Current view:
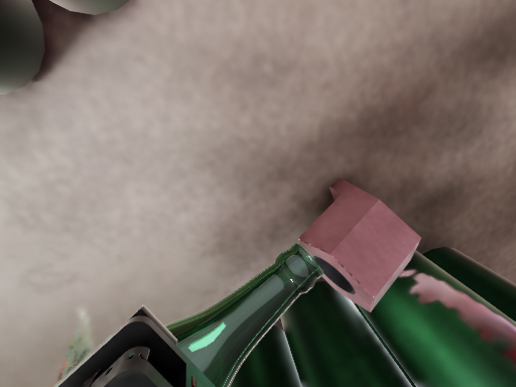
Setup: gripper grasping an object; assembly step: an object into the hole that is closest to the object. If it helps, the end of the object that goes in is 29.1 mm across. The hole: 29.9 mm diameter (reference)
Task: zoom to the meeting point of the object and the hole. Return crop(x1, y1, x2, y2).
crop(150, 127, 410, 387)
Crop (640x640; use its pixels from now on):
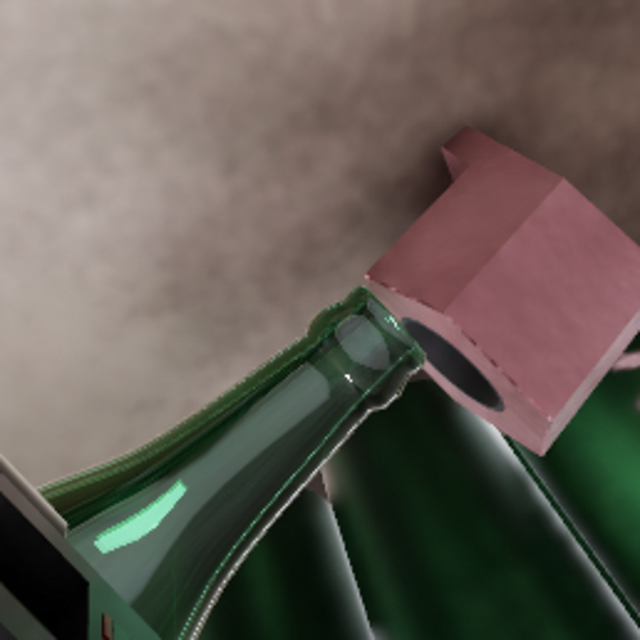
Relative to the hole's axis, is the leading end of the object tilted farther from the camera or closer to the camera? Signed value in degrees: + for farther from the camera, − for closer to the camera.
-9
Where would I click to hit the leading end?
(393, 320)
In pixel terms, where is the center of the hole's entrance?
(449, 363)
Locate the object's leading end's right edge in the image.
(429, 360)
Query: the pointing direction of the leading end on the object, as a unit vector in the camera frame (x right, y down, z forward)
[0.76, -0.65, 0.07]
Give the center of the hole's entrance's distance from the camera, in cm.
17.1 cm
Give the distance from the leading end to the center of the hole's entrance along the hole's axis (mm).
2.6
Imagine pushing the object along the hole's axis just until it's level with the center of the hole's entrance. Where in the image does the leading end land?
(400, 313)
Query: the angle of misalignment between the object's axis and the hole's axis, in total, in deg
11
